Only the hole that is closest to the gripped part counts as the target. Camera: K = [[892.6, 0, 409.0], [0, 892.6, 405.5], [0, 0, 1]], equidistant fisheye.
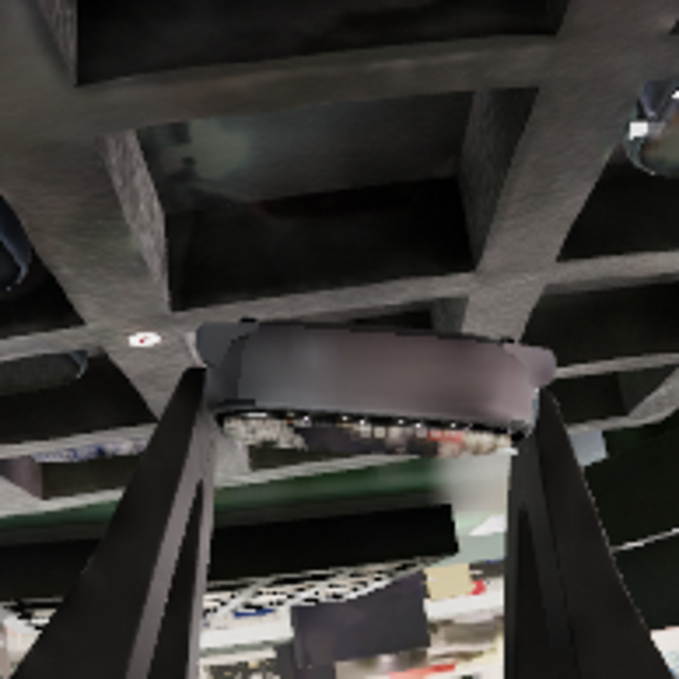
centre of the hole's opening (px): [320, 214]
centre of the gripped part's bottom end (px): [370, 344]
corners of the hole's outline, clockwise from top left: [89, 134], [541, 83], [476, 272], [167, 312]
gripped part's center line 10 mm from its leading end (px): [366, 412]
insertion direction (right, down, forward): [-0.16, -0.95, 0.27]
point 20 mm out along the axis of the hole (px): [338, 333]
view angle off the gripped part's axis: 77 deg
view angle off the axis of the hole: 61 deg
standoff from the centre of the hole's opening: 22 mm
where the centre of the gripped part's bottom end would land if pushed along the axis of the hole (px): [349, 210]
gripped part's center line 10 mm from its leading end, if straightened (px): [381, 409]
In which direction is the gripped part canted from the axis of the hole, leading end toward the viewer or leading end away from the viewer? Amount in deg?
6 deg toward
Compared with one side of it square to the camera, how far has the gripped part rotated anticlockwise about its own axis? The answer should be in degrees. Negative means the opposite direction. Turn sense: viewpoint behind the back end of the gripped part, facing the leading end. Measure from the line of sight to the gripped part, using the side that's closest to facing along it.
-5
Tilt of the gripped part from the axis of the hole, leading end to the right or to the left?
right
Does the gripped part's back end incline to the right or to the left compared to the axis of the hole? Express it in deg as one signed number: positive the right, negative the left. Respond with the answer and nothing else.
-12
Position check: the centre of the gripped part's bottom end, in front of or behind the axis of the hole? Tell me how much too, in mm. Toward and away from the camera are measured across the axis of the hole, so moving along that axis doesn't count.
0 mm
